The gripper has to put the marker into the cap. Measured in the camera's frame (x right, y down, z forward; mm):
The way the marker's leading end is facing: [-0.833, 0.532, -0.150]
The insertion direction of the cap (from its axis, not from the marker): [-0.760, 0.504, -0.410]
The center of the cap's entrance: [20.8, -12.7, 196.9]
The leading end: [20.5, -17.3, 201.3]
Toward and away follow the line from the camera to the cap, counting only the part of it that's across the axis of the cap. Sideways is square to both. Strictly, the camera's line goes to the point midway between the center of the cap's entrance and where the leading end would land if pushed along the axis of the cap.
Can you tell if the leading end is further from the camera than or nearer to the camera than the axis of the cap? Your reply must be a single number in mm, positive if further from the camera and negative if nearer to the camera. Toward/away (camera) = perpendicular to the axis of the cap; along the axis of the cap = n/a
+3.1
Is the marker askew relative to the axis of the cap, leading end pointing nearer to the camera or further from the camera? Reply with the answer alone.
Further
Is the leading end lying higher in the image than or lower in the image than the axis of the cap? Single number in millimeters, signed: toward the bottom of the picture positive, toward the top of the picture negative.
-4.0
